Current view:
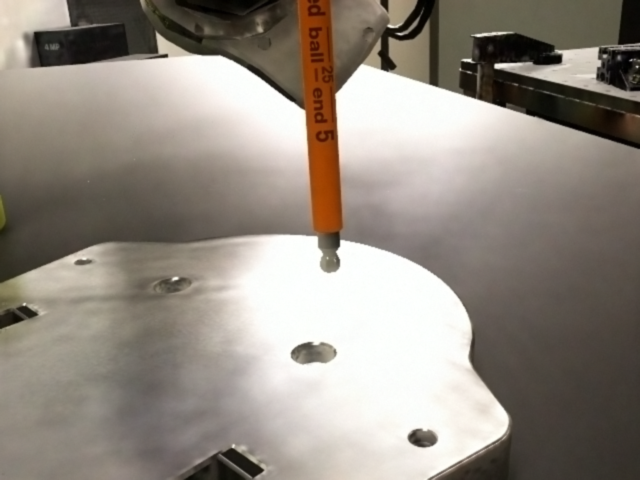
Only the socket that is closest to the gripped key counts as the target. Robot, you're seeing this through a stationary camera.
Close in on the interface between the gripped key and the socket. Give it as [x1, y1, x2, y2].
[210, 140, 480, 410]
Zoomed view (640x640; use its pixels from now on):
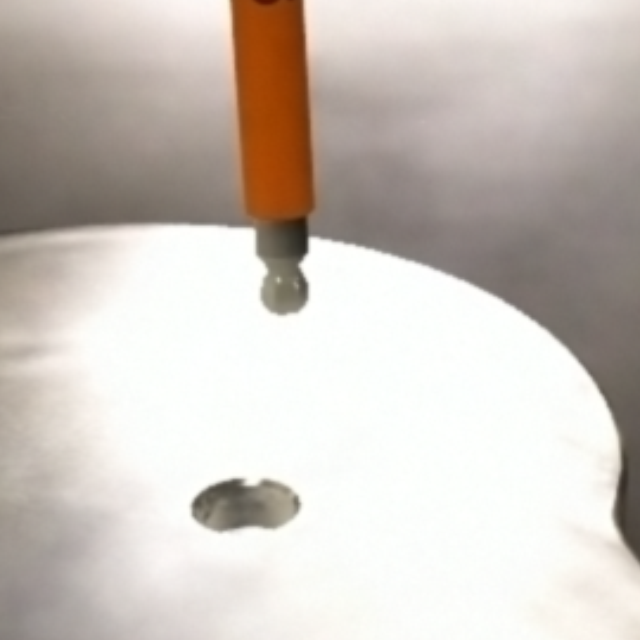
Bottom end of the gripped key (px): (285, 310)
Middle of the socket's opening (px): (245, 505)
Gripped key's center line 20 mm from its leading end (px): (275, 133)
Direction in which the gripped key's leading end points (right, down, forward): [0.06, 0.96, 0.28]
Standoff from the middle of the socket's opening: 26.7 mm
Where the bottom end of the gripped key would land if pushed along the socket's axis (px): (294, 520)

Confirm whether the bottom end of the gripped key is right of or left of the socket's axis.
Right

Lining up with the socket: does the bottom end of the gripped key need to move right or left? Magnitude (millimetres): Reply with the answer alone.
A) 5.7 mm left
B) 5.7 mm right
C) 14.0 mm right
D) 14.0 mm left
A

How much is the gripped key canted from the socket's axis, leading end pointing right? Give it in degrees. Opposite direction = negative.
1

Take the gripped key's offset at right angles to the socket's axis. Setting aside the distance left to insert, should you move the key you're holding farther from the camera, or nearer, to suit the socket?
Farther

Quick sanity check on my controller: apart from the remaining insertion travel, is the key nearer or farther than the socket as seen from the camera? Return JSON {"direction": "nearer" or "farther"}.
{"direction": "nearer"}

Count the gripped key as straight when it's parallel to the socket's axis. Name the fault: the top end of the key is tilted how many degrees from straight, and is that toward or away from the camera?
5 degrees away from the camera
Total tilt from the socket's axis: 5 deg
